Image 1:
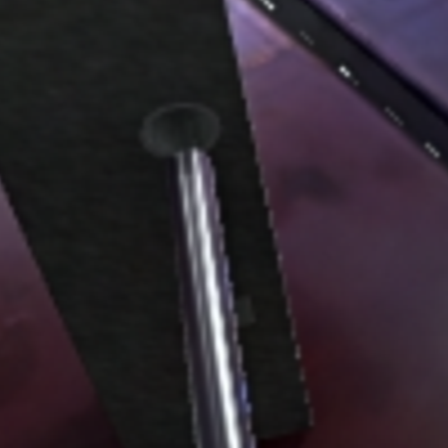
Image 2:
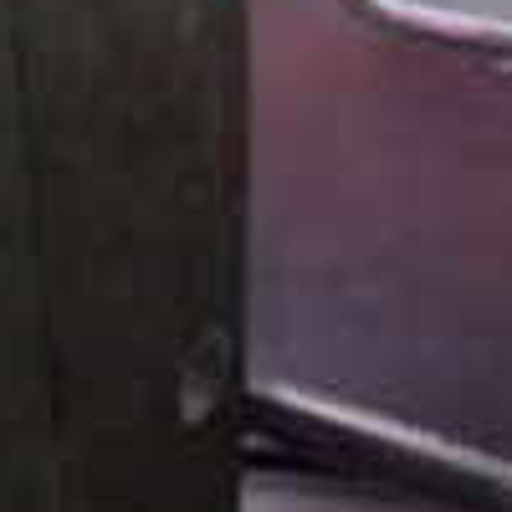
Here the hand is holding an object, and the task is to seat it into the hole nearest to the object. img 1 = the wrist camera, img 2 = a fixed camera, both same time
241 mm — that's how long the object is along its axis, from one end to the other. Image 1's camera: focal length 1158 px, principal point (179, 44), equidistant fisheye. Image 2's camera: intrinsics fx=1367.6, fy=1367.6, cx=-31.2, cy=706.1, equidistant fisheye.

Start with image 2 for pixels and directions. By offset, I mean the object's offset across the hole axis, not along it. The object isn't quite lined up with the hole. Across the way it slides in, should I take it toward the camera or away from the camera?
toward

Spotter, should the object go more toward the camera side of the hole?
Yes

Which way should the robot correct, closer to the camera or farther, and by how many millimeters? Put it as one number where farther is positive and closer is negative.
-1 mm

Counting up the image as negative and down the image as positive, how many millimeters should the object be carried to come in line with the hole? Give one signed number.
-1 mm

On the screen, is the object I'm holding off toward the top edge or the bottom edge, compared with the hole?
bottom
